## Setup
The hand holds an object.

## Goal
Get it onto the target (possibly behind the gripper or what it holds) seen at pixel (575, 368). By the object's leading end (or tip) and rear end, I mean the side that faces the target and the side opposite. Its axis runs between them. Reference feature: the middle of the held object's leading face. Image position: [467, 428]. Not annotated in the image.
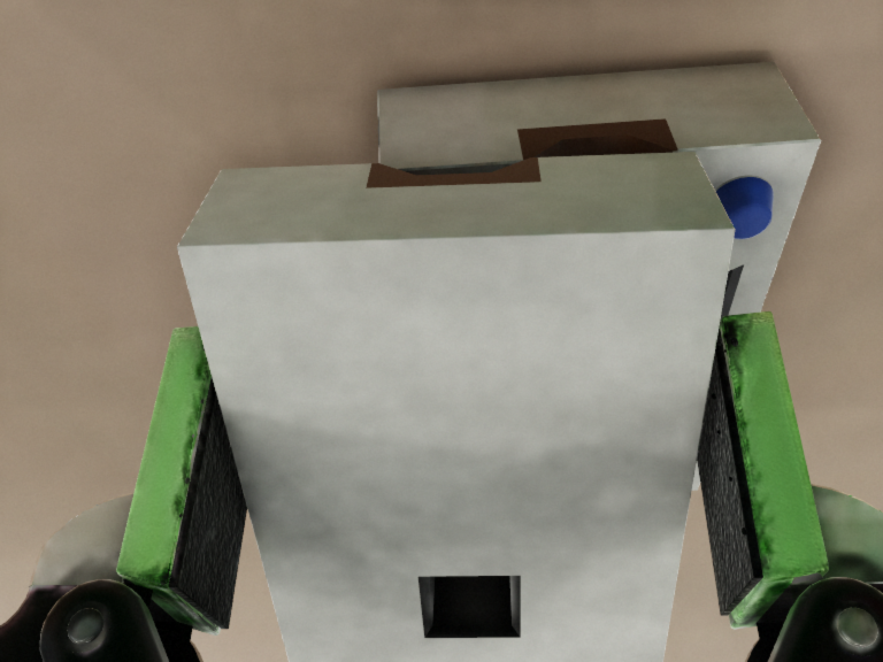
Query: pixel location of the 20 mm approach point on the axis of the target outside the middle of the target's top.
[593, 455]
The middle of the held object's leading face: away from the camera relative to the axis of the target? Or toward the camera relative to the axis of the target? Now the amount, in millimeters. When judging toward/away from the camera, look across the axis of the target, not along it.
toward, 9.3 mm
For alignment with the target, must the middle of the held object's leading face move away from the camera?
yes
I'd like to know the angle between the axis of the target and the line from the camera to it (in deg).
52 degrees
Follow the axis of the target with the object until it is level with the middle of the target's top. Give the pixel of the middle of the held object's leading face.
[460, 354]
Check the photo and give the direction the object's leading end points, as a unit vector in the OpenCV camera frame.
[0.03, -0.58, 0.81]
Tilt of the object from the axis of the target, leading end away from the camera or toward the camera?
away
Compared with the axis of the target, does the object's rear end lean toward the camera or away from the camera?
toward
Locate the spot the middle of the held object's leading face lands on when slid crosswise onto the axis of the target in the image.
[590, 440]
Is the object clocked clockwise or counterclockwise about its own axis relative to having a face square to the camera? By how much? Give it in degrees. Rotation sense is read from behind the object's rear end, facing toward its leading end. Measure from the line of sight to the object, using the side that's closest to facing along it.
counterclockwise, 3 degrees
